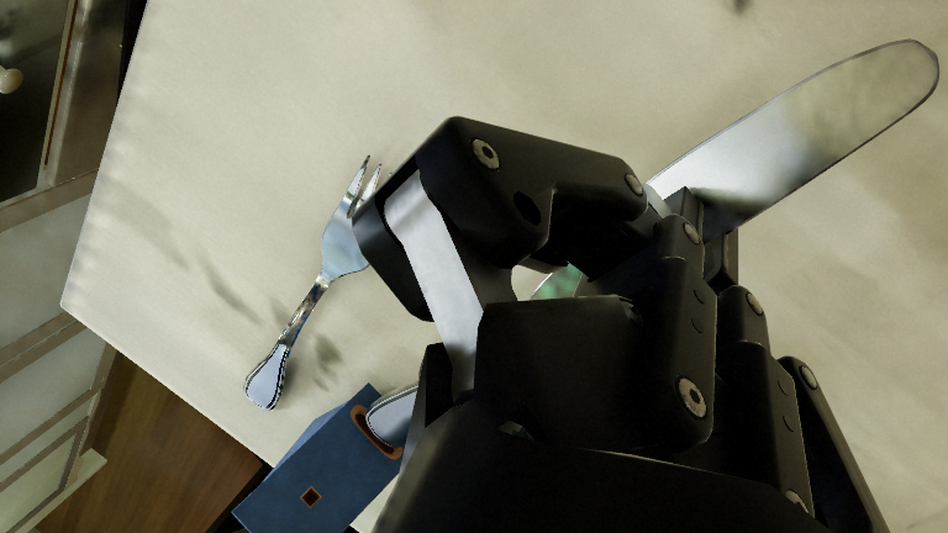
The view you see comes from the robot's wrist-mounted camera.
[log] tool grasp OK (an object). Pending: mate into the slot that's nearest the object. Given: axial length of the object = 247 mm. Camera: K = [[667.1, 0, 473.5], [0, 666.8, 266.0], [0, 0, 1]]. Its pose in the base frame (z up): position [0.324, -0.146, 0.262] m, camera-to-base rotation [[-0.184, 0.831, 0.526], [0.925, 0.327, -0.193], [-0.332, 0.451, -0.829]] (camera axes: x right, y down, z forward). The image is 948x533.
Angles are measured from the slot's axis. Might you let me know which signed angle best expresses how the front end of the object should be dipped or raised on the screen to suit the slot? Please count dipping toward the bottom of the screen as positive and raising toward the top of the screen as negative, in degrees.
-12°

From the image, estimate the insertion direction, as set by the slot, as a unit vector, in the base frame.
[0.80, -0.30, -0.52]

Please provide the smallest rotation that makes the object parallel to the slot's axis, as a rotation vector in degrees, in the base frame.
[11, 18, 7]

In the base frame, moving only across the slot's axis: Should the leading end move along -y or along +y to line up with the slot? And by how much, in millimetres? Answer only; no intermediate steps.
0.3 mm -y
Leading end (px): (377, 433)
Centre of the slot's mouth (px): (376, 432)
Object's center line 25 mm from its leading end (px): (402, 415)
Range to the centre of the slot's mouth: 31.7 cm
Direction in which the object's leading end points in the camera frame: [-0.54, 0.48, 0.69]
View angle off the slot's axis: 9°
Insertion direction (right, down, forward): [-0.25, 0.34, 0.91]
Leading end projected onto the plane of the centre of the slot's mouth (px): (376, 433)
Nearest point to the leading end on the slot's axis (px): (377, 431)
